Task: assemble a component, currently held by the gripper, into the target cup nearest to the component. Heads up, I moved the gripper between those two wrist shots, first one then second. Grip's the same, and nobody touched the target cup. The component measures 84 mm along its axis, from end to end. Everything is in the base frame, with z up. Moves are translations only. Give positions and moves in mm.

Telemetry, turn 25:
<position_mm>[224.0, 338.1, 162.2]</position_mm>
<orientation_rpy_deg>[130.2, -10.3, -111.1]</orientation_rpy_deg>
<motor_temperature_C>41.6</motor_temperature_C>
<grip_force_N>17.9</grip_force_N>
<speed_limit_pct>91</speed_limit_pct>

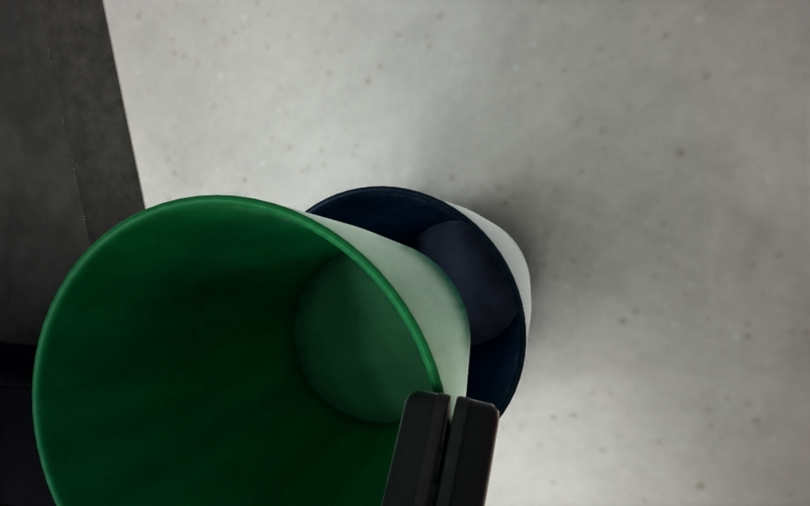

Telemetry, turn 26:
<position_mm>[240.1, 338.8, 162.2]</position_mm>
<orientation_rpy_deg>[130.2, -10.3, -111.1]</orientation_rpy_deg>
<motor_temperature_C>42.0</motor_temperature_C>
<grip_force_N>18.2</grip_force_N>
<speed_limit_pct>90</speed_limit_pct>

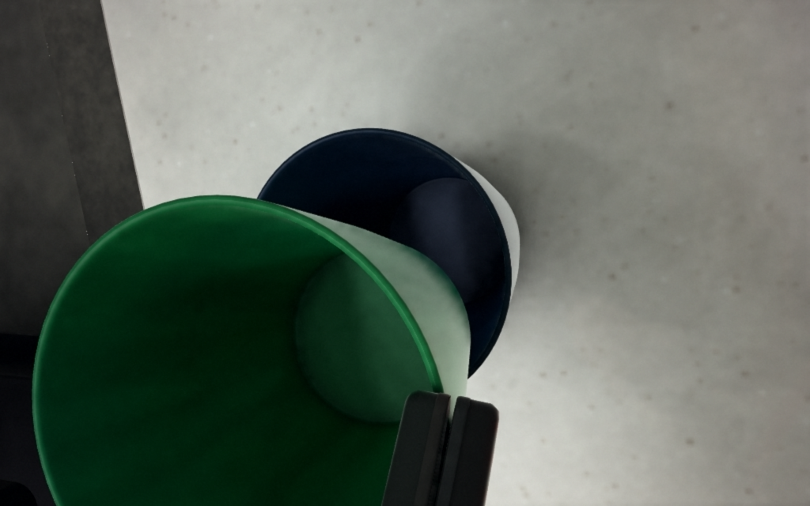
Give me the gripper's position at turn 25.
[224.0, 338.1, 162.2]
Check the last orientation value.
[130.2, -10.3, -111.1]
